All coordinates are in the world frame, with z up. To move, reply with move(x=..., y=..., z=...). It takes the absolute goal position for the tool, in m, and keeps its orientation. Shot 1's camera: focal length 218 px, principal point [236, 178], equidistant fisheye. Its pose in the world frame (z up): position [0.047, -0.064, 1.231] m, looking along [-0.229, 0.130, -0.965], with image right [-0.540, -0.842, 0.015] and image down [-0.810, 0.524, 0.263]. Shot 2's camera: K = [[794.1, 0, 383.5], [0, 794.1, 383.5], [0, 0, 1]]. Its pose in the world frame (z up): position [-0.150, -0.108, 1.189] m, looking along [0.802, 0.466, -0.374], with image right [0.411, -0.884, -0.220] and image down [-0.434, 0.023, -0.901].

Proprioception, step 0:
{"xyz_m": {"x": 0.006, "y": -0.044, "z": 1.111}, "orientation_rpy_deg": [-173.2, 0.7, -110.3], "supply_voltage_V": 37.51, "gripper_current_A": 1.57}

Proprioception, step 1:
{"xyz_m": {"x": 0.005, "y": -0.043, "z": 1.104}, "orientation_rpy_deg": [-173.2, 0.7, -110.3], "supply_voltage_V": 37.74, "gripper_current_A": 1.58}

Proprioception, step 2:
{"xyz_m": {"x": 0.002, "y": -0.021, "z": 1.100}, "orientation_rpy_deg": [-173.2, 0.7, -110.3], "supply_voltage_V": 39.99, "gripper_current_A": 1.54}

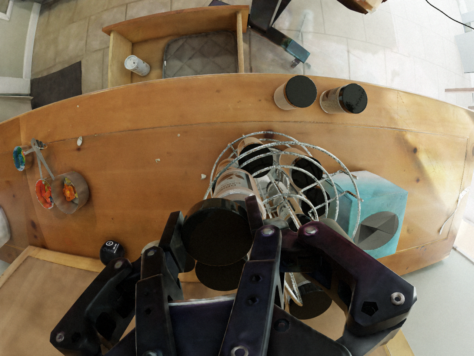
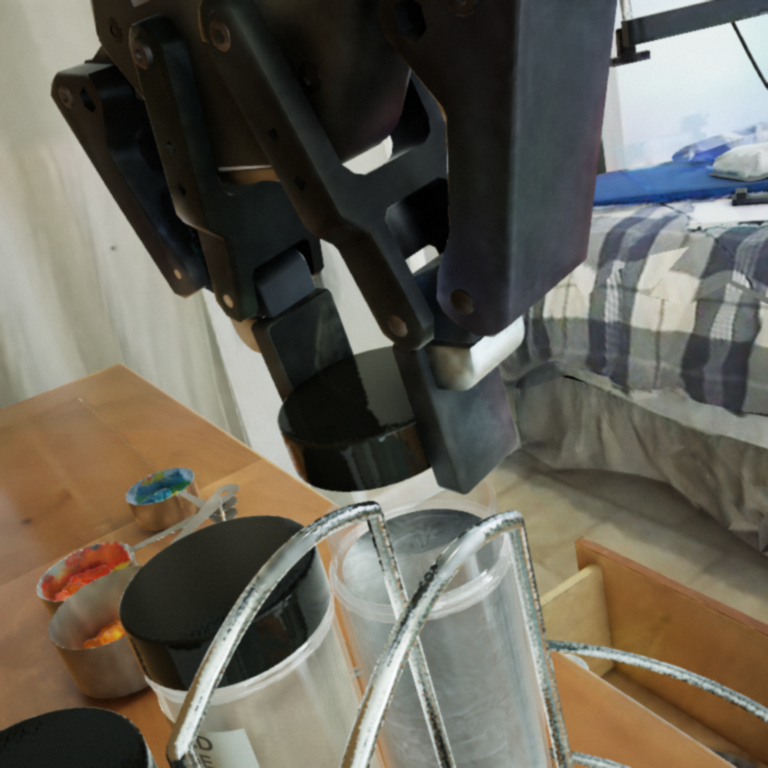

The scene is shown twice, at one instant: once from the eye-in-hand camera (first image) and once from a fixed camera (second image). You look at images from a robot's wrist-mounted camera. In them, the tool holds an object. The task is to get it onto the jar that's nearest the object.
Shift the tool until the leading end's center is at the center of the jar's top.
move(x=-0.009, y=-0.030, z=1.087)

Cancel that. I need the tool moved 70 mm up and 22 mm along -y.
move(x=0.002, y=-0.043, z=1.170)

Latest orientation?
[-173.2, 0.7, -110.3]

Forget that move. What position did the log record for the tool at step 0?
{"x": 0.006, "y": -0.044, "z": 1.111}
